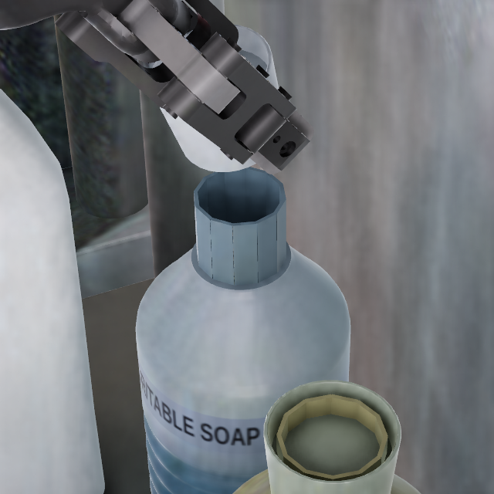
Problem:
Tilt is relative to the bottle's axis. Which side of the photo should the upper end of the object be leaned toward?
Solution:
The right.

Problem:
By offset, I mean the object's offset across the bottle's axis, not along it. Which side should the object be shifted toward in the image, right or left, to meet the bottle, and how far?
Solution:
Right, 2 mm

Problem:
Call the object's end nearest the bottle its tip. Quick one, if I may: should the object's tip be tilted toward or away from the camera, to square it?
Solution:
Toward

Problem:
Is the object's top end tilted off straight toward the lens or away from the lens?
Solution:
Toward the lens, 10 degrees.

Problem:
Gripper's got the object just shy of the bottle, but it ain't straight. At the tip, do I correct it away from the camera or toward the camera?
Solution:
Toward
